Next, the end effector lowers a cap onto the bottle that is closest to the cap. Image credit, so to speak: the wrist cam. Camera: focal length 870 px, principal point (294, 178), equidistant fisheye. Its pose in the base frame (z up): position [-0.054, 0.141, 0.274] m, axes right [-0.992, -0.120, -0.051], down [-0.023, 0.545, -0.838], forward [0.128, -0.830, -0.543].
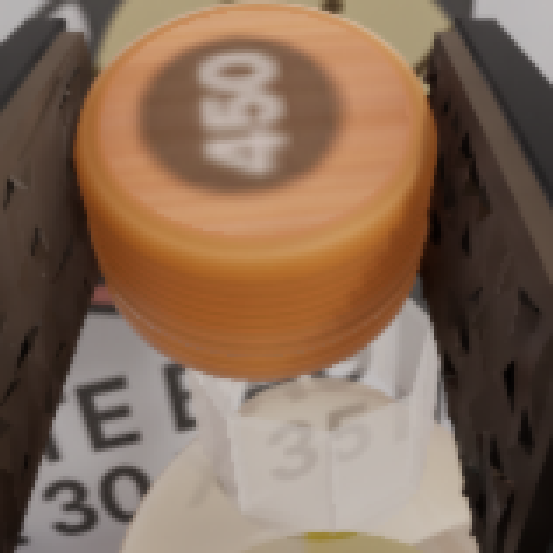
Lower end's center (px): (260, 238)
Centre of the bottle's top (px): (314, 344)
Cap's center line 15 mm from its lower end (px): (255, 139)
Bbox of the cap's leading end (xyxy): [103, 121, 418, 383]
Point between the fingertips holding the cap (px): (259, 145)
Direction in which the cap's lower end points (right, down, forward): [0.00, 0.63, 0.78]
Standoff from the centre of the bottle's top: 10.2 mm
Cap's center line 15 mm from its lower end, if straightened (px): (248, 105)
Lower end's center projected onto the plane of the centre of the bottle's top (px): (267, 315)

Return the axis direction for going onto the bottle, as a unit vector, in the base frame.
[0.00, 0.00, -1.00]

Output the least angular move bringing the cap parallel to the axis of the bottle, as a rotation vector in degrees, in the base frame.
[18, 5, 0]

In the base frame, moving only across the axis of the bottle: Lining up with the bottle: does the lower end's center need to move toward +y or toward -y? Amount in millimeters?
+y, 4.1 mm

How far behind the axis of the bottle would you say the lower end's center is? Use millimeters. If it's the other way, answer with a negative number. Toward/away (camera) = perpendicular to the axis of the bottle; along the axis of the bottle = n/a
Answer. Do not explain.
5.0

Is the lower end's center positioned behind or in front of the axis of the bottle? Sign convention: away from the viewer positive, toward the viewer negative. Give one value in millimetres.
5.0

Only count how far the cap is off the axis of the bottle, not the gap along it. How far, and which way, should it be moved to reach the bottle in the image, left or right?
4.7 mm right

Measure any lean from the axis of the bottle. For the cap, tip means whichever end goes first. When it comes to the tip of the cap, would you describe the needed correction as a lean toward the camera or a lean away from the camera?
Toward

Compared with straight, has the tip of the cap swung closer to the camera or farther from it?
farther

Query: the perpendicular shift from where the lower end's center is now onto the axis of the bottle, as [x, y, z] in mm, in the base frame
[-5.5, 4.1, 0.0]
